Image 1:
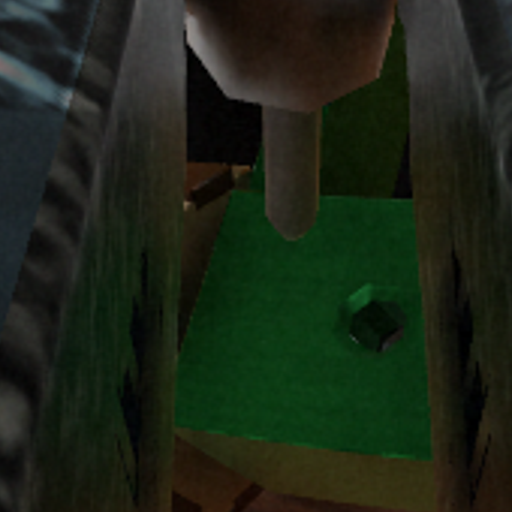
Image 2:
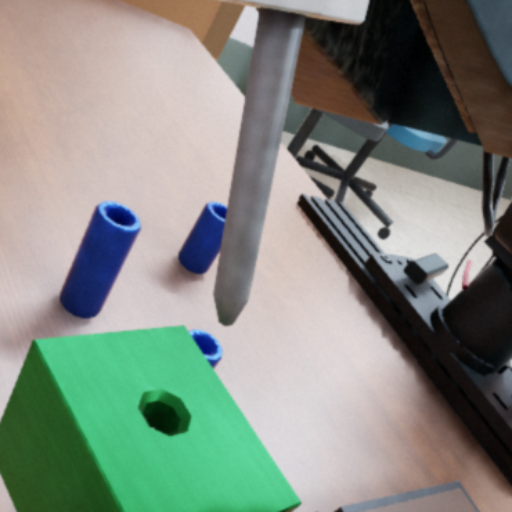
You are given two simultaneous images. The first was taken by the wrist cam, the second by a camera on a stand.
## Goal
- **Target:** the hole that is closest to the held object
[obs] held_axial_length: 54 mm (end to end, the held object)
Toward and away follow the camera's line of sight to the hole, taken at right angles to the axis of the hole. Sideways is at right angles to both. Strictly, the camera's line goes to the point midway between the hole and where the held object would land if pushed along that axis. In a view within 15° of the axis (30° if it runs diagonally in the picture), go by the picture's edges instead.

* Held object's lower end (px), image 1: (292, 233)
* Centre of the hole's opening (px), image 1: (373, 321)
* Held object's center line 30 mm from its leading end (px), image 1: (291, 46)
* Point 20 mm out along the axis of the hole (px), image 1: (293, 245)
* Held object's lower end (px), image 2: (225, 324)
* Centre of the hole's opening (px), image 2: (165, 412)
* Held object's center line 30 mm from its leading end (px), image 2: (278, 36)
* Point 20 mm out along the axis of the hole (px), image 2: (233, 316)
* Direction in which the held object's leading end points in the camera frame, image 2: [-0.15, 0.83, 0.54]
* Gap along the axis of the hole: 19 mm
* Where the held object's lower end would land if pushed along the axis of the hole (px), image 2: (159, 417)
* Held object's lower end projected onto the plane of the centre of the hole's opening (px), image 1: (369, 308)
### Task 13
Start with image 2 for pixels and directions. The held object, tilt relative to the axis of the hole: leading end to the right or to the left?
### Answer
Right
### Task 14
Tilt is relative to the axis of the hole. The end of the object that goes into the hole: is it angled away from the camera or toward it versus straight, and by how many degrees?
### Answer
Toward the camera, 4.9°
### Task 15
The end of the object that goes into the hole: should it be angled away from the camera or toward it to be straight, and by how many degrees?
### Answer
Away from the camera, 4.9°
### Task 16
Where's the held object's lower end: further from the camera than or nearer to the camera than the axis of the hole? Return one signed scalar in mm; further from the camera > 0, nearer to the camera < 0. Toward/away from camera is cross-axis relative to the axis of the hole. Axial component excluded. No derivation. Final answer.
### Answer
-2
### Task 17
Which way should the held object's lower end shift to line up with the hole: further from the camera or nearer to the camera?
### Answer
Further
